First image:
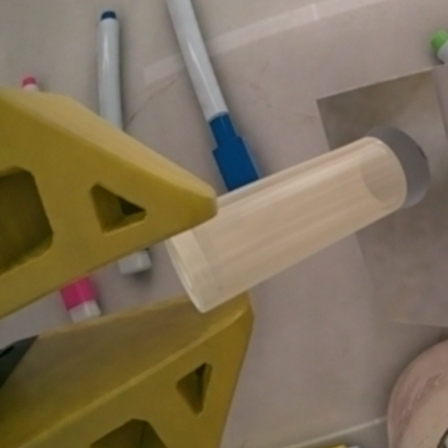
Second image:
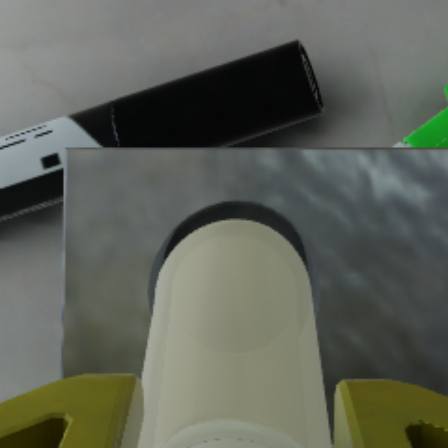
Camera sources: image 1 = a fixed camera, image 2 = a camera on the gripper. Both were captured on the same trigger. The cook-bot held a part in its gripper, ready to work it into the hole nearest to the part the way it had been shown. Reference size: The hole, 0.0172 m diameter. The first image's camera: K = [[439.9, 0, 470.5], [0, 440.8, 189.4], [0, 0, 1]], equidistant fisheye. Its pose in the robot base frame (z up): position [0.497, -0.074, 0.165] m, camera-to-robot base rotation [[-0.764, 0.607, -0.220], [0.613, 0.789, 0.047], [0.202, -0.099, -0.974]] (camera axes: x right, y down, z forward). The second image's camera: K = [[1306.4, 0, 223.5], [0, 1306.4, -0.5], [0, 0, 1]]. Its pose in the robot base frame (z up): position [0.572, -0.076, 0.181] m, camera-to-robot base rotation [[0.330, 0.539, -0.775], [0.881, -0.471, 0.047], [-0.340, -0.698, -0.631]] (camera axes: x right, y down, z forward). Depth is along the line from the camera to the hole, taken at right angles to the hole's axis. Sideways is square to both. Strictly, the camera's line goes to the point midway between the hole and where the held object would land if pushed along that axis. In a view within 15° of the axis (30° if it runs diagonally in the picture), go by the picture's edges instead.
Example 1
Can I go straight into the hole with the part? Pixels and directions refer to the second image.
Not yet. Swing the part's rear end 16 degrees up in the image, pivoting on its leading end. Then push it straight in.
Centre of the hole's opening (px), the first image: (391, 168)
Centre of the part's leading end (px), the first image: (379, 174)
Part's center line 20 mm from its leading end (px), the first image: (291, 215)
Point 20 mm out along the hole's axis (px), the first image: (327, 207)
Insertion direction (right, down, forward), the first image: [0.39, -0.35, 0.85]
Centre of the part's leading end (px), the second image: (234, 294)
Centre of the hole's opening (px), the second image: (235, 288)
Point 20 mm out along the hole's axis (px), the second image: (234, 311)
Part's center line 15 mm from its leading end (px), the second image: (232, 360)
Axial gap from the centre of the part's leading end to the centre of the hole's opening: 4.0 mm
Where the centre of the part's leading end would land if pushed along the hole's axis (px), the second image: (234, 290)
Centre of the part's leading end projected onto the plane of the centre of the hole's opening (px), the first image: (390, 168)
